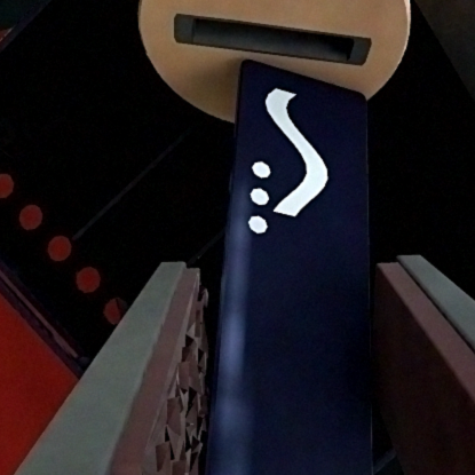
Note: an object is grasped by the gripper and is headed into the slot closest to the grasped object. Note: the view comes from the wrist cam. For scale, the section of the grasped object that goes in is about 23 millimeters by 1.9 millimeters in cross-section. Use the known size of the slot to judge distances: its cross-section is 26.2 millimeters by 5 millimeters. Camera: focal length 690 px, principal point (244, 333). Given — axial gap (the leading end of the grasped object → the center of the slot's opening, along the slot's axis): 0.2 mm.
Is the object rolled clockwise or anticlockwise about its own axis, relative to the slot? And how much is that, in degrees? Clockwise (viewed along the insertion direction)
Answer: Clockwise, 12.6 degrees

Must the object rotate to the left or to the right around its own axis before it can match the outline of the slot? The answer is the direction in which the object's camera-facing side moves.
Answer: Left

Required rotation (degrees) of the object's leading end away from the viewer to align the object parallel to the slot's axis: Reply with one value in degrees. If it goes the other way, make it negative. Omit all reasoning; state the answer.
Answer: -0.6

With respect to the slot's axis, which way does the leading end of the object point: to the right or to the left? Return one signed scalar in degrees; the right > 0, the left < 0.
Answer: -0.5

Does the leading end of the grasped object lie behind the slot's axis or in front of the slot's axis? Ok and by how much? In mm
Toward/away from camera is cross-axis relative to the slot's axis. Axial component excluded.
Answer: Behind, 7.9 mm

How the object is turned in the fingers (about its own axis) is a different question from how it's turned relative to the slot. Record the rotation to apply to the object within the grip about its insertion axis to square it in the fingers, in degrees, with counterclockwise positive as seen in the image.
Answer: +19.9°

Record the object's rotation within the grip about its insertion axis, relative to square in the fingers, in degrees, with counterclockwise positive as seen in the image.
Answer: -19.9°
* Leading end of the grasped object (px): (304, 78)
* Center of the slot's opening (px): (272, 40)
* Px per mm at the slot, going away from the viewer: 4.9
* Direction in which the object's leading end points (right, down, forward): [0.06, -0.91, 0.41]
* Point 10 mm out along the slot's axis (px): (269, 88)
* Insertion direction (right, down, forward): [0.07, -0.91, 0.40]
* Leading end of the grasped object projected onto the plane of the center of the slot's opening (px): (304, 77)
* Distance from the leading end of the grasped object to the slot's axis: 9.7 mm
